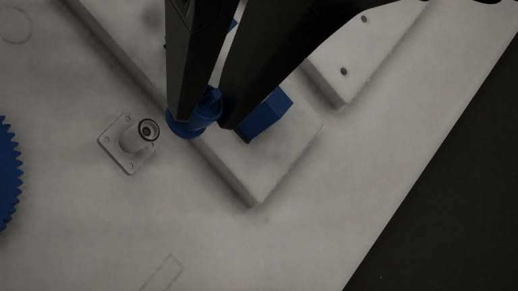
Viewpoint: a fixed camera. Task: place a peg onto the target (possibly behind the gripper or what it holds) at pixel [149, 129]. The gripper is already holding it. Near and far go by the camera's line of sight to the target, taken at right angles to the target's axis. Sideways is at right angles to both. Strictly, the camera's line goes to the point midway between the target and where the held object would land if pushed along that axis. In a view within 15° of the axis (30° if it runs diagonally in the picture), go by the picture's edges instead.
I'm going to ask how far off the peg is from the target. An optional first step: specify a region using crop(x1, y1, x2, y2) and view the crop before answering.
crop(120, 70, 240, 190)
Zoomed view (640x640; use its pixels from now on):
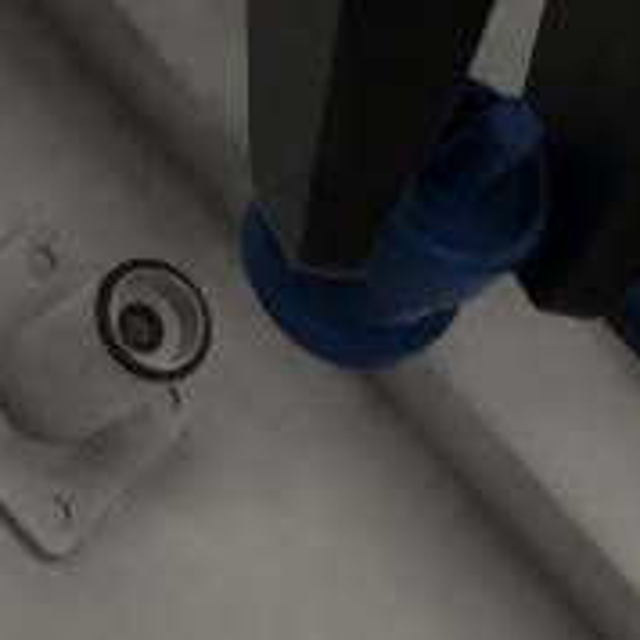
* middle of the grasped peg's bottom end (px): [343, 263]
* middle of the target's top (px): [157, 318]
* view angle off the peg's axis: 36°
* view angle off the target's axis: 34°
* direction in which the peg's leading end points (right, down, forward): [-0.51, 0.35, 0.79]
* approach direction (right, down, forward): [-0.56, 0.28, 0.78]
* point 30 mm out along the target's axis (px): [391, 171]
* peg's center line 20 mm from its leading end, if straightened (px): [516, 159]
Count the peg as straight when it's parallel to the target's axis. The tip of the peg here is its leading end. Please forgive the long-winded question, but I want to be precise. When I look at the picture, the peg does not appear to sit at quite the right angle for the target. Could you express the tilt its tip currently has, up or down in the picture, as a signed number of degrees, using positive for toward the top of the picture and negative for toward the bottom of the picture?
-5°
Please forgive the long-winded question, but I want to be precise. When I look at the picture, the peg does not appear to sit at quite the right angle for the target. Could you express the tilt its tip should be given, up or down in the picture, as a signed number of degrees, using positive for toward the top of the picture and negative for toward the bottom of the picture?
+5°
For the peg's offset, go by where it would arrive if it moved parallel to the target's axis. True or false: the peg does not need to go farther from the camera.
False
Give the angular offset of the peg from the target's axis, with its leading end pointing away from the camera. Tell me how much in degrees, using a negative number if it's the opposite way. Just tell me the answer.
0
